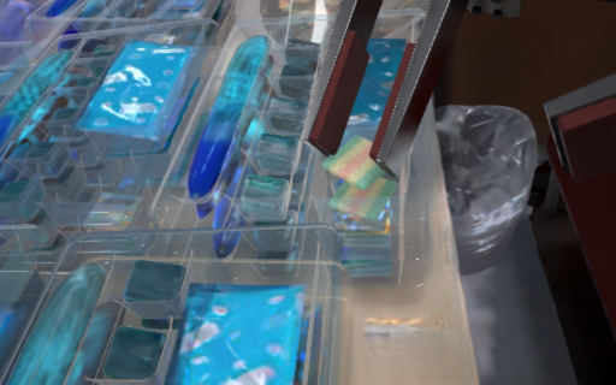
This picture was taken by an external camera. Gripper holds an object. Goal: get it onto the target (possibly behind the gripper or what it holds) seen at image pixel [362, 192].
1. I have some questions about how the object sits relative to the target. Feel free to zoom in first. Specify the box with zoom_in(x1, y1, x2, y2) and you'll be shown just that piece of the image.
zoom_in(300, 130, 430, 260)
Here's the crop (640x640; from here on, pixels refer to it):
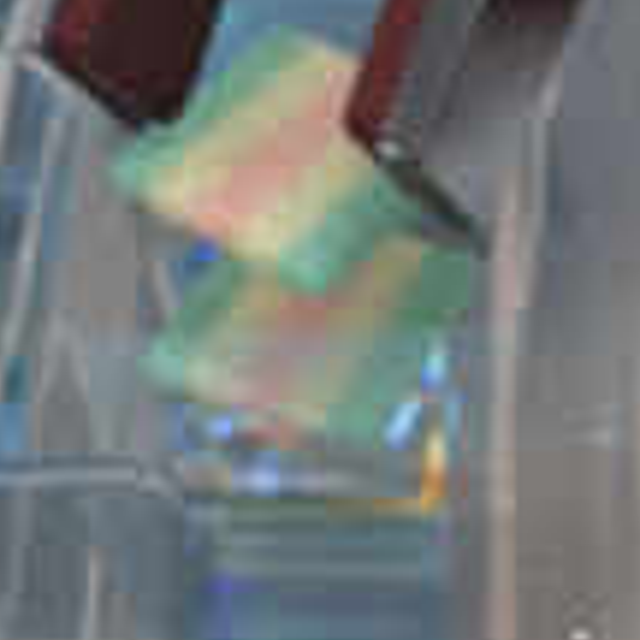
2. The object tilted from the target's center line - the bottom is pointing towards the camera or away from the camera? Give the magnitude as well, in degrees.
away, 2°
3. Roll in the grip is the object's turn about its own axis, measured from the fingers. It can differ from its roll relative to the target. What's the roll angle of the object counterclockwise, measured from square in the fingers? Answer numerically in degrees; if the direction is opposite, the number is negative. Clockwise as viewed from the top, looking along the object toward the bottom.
-15
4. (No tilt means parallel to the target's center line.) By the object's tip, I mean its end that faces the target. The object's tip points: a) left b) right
a
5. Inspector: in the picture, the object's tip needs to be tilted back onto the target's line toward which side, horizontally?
Right
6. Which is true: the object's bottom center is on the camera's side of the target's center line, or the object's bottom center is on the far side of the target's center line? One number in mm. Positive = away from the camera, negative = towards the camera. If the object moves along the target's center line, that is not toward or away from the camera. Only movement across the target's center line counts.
0.2
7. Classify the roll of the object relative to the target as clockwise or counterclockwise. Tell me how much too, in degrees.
clockwise, 13°
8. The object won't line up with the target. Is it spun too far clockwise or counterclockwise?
It's spun 13° too far clockwise.
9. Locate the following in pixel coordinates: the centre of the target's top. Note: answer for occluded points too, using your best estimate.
[312, 305]
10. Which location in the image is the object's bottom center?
[299, 169]
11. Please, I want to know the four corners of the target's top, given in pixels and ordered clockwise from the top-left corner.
[253, 190], [485, 250], [376, 432], [136, 362]
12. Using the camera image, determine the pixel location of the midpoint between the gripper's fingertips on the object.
[253, 130]
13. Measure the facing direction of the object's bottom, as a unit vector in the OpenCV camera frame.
[0.08, 0.69, 0.72]
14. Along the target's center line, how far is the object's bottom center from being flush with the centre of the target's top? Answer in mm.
14.5 mm
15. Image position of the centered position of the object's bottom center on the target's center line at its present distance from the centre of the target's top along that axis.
[299, 171]
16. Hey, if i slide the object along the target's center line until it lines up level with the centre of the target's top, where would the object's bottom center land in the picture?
[312, 303]
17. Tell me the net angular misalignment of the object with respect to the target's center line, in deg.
4°
